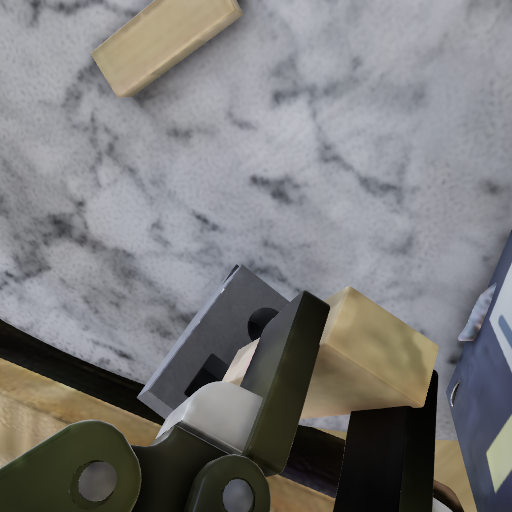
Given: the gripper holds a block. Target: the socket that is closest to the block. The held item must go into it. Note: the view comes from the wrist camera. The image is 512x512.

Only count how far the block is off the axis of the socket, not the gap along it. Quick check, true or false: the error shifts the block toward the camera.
False

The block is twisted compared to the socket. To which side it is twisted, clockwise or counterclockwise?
Counterclockwise

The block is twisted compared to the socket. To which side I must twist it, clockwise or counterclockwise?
Clockwise

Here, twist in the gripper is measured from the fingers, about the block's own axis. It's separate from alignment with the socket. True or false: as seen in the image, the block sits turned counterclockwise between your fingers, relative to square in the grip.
False

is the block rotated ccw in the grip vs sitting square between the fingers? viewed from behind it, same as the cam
no

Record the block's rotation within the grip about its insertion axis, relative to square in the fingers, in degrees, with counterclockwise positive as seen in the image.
-2°
